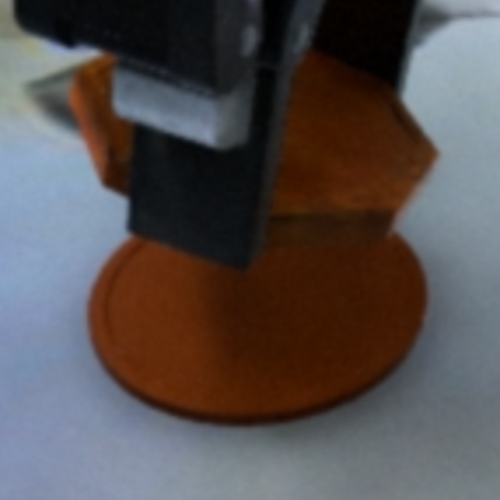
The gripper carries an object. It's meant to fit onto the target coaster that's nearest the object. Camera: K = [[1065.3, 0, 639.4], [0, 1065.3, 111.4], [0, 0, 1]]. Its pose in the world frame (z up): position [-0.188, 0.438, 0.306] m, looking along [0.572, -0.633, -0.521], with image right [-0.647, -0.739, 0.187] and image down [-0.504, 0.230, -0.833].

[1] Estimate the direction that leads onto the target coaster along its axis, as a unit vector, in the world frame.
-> [0.00, 0.00, -1.00]

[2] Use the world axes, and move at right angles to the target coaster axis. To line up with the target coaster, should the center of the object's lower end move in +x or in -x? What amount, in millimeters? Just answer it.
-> -x, 5.9 mm

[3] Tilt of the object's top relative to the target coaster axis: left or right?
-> Right

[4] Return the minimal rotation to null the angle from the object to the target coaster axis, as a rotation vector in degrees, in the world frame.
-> [-12, 5, 0]

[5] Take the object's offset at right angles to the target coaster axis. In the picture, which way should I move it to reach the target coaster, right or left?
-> right

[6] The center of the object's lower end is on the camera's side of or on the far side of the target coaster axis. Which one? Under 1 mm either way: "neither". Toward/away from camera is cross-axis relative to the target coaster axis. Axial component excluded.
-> Far side

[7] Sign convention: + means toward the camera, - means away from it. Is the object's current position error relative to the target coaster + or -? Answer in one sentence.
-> The error is -.
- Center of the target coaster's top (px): (267,289)
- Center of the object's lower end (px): (259,142)
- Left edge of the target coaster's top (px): (86,298)
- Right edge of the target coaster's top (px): (430,281)
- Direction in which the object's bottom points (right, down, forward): [-0.39, 0.82, 0.42]
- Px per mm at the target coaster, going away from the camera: 3.3
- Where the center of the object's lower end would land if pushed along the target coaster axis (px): (259,270)
